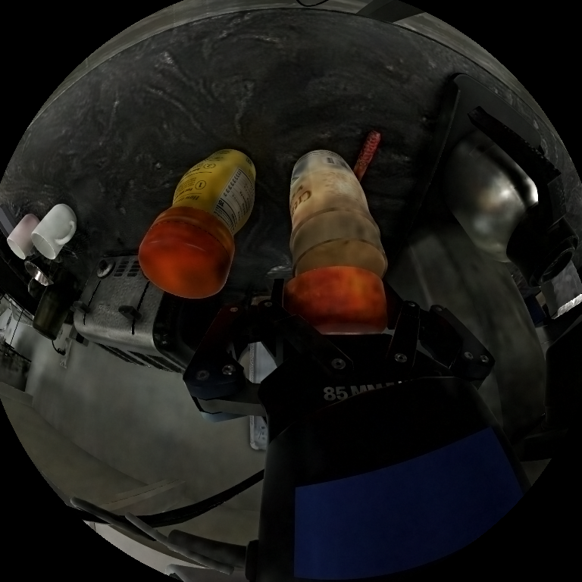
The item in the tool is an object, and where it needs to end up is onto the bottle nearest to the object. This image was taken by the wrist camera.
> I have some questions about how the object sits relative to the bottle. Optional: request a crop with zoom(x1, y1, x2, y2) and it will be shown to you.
zoom(260, 200, 440, 380)
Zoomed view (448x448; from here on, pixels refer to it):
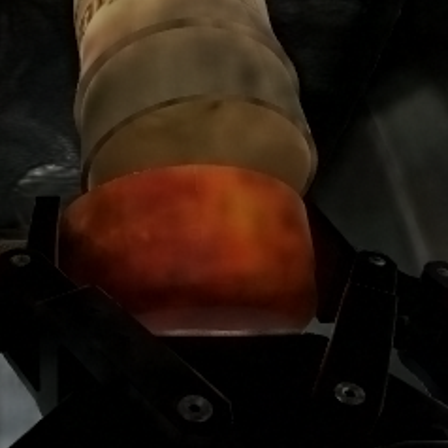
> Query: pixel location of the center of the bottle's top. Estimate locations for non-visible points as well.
[200, 183]
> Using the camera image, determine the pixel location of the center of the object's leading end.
[181, 232]
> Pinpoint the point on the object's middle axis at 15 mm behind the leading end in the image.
[185, 279]
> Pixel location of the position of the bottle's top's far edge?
[207, 246]
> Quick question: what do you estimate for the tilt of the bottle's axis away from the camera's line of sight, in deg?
52
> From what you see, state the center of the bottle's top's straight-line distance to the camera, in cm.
15.4 cm
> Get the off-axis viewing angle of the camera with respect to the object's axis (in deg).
64
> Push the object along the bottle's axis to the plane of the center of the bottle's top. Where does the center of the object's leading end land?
[179, 212]
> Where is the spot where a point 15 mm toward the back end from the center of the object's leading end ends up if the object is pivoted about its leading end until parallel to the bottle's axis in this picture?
[186, 276]
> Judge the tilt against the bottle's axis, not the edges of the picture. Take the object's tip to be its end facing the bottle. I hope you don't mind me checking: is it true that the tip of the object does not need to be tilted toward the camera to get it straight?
Yes
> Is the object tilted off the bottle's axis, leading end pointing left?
No
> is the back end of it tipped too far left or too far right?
left
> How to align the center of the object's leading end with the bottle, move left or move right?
Right
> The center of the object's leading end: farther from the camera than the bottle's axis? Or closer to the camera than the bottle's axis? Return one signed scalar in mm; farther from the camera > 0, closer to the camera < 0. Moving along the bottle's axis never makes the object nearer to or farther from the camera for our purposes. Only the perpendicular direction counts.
12.9
